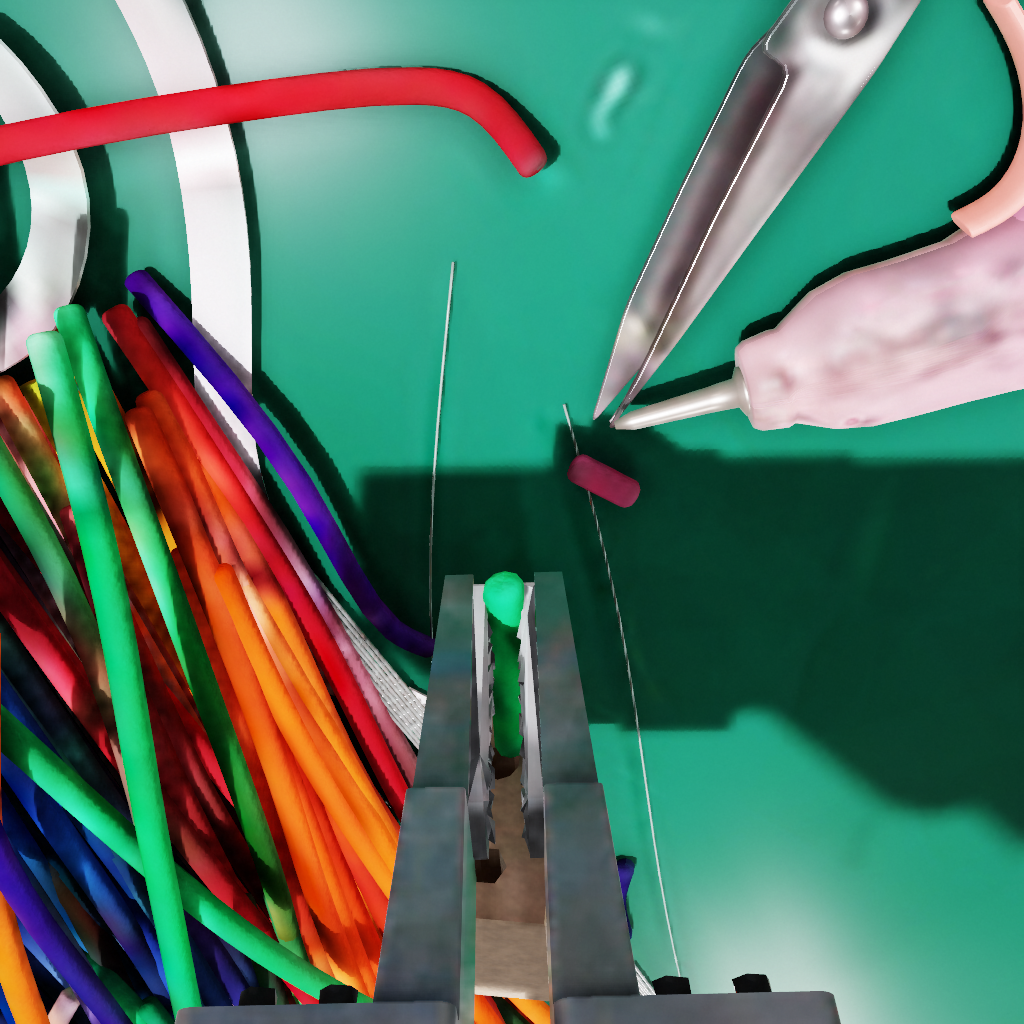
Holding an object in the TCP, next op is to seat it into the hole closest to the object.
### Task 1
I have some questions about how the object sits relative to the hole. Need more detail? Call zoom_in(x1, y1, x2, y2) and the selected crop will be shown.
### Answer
zoom_in(420, 590, 630, 800)
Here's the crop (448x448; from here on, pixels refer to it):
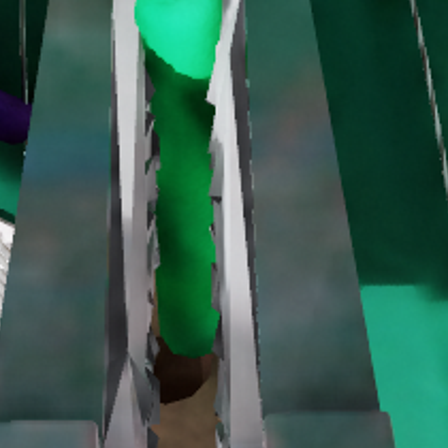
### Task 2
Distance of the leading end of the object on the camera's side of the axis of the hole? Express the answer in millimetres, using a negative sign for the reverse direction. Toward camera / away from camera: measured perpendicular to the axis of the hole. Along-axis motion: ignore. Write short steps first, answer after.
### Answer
Leading end at [197, 334], hole at [170, 366]
Gap along the axis ≈ 1.1 mm
Pushed straight in, it lands at [197, 341]
Its miss has a component of 22.5 px further from the camera
Scale that way ≈ 10.02 px/mm
Offset = 22.5 / 10.02 = 2.2 mm
Answer: -2.2
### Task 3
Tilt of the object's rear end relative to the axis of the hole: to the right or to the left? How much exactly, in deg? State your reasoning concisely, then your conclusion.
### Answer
Leading end at [197, 334]
30 mm back along its center line: [184, 115]
If it were straight, that would be at [178, 113]
The difference has a component of 6.1 px to the right
At about 13.08 px/mm, that's 6.1 / 13.08 = 0.5 mm
Its rear end leans asin(0.5 / 30) = 1° that way, so its leading end points to the left
Answer: Right, 1°
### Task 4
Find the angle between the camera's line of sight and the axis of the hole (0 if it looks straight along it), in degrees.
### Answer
32°
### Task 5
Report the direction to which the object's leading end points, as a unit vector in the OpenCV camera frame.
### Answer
[0.03, 0.73, 0.68]
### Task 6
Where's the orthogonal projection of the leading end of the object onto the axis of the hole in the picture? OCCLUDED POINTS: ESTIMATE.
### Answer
[170, 359]
